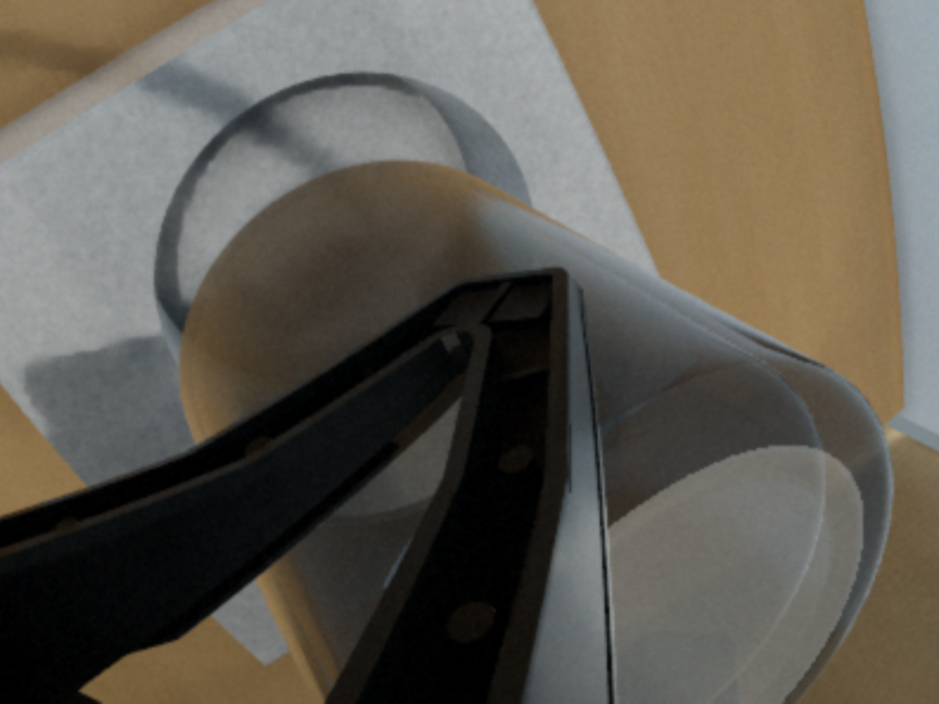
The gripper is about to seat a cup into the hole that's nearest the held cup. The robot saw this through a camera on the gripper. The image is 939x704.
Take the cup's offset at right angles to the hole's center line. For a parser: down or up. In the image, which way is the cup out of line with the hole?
down
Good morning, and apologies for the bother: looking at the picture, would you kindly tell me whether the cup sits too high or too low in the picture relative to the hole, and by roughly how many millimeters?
Too low, by 10.9 mm
